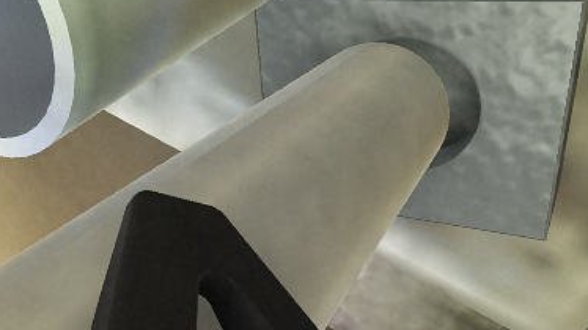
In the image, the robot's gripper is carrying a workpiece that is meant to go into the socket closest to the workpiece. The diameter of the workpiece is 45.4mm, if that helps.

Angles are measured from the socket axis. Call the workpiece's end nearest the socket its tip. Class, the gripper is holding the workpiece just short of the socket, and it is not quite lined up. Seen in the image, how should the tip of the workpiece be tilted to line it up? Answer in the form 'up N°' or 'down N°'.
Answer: up 8°
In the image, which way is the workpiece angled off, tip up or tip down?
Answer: Tip down
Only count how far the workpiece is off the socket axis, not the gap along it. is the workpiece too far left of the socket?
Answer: yes
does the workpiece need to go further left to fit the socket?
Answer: no
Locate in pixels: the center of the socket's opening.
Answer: (403, 106)
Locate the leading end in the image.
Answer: (374, 114)
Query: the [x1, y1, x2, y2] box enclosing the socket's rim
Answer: [335, 36, 481, 170]
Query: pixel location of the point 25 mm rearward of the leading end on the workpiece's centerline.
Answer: (350, 137)
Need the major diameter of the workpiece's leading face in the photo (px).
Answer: 143
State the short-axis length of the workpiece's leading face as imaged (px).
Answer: 136
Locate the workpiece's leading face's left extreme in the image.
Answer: (308, 98)
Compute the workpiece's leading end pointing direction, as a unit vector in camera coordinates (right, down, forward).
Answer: [0.49, -0.39, 0.78]
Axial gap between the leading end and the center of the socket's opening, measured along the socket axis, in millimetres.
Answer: 6.6 mm
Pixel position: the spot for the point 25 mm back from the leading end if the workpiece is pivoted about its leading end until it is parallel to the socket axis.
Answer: (348, 148)
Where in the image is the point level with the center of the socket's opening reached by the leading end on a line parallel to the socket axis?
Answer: (380, 106)
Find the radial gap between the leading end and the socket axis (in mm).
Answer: 7.4
